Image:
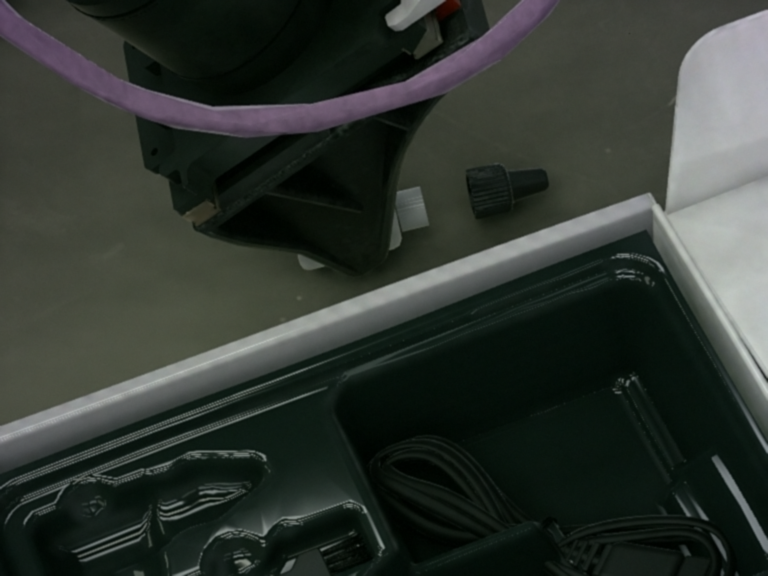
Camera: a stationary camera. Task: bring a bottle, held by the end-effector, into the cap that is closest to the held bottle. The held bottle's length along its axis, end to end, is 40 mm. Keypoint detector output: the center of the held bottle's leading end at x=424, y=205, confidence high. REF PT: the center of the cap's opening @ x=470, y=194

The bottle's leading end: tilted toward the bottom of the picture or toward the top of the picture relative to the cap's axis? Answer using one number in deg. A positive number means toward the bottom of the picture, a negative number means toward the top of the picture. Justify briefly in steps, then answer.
Leading end at x=424, y=205
10 mm back along its center line: x=391, y=213
If it were straight, that would be at x=391, y=212
The difference has a component of 1.3 px toward the bottom of the picture
At about 3.35 px/mm, that's 1.3 / 3.35 = 0.4 mm
Its tail end leans asin(0.4 / 10) = 2° that way, so its leading end points toward the top of the picture
So: -2
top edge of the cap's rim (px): x=466, y=173
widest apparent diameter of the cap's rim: 42 px
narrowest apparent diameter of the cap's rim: 4 px
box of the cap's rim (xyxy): [465, 173, 475, 215]
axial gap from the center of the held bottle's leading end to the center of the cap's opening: 14.8 mm
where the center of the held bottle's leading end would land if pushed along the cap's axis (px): x=472, y=195
